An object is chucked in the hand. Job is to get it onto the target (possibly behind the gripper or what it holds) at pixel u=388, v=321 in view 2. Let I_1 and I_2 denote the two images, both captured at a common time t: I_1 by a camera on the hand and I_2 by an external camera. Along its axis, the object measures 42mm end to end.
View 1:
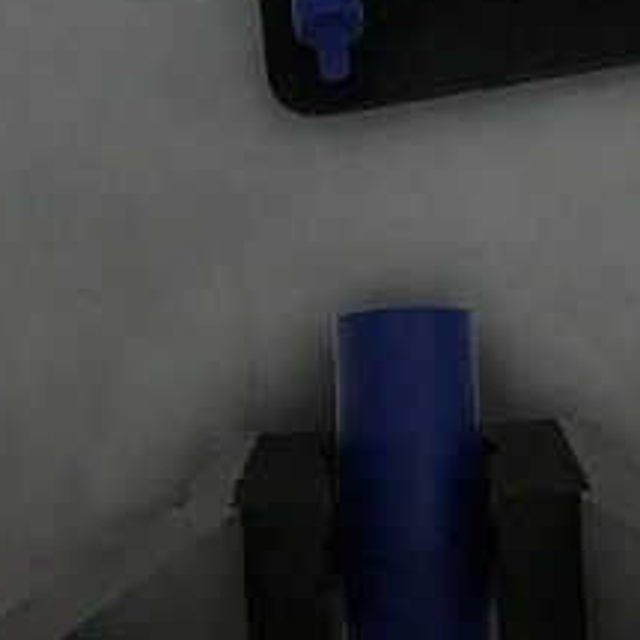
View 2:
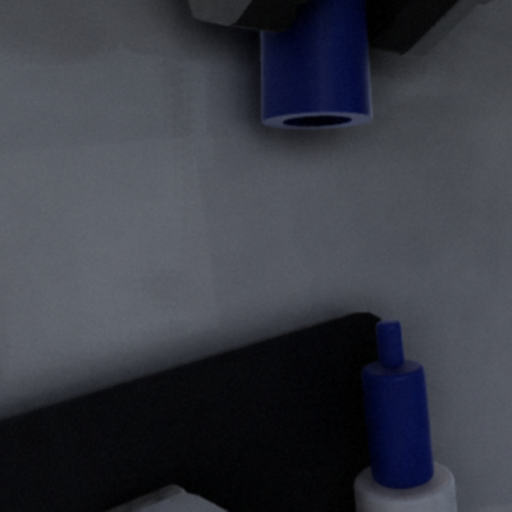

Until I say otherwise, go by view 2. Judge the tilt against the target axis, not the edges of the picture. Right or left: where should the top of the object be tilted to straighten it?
left
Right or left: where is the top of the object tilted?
right
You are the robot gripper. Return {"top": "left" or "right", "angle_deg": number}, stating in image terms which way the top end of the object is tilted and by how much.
{"top": "right", "angle_deg": 4.8}
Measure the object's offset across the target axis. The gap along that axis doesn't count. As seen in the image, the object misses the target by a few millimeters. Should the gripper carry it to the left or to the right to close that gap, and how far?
To the right, 7.9 mm
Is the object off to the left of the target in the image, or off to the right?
It's off to the left.
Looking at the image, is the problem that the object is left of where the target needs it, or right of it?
It's left of it.
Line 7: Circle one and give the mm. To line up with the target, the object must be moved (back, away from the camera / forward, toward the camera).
Forward, toward the camera, 3.1 mm
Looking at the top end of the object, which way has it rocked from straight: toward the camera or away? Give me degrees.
Away from the camera, 5.7°
